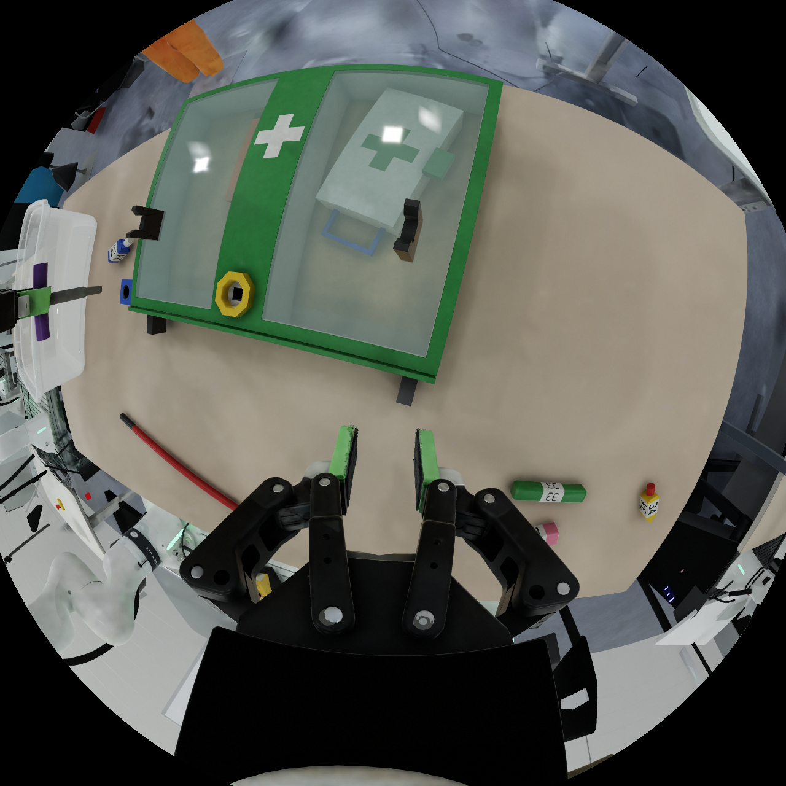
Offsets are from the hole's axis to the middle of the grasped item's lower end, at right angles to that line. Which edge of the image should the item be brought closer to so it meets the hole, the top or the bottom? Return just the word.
bottom
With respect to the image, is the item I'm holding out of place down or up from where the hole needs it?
up
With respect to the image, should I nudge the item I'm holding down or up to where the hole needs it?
down
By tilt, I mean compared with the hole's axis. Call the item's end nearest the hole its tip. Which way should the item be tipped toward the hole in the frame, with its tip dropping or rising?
dropping
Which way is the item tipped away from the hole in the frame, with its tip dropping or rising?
rising
